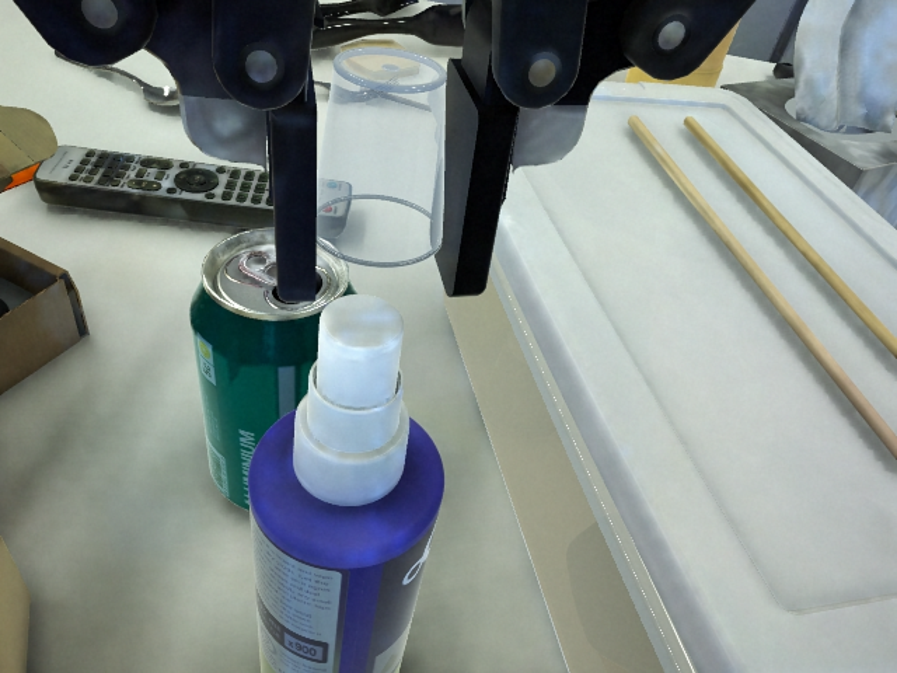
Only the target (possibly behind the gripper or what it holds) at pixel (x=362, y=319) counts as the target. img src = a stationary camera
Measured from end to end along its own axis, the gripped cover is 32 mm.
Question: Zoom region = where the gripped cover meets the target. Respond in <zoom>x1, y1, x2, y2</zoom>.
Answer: <zoom>230, 20, 660, 450</zoom>
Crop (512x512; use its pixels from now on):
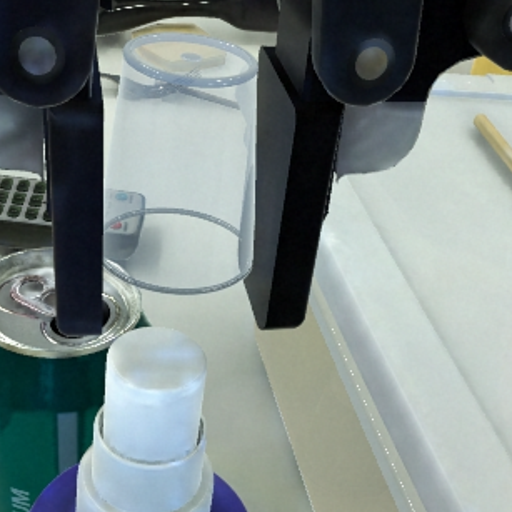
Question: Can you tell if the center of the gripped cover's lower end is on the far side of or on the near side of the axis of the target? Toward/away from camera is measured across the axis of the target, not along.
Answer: Far side
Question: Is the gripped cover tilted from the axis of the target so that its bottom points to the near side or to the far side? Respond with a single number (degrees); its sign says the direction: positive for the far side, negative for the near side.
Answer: -3
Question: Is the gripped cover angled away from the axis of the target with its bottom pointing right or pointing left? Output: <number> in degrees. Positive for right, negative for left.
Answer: 0
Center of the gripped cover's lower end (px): [175, 251]
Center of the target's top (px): [157, 356]
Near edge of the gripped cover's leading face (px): [171, 295]
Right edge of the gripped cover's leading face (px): [254, 259]
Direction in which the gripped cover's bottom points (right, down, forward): [-0.14, 0.77, 0.63]
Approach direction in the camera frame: [-0.15, 0.73, 0.67]
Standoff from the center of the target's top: 20.1 mm
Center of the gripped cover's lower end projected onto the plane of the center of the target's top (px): [166, 344]
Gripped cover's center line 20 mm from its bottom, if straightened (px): [185, 137]
